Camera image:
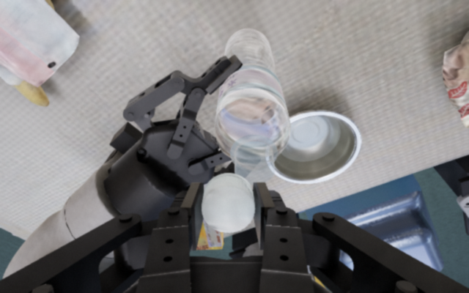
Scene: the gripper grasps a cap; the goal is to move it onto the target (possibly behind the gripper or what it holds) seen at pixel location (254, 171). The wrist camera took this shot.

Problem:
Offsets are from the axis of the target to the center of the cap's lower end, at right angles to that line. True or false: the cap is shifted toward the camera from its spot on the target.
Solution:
False
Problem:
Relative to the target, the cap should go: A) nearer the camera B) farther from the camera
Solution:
A
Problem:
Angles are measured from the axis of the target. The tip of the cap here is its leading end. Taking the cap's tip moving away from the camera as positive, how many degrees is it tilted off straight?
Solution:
22°
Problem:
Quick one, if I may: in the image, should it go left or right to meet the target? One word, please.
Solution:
right
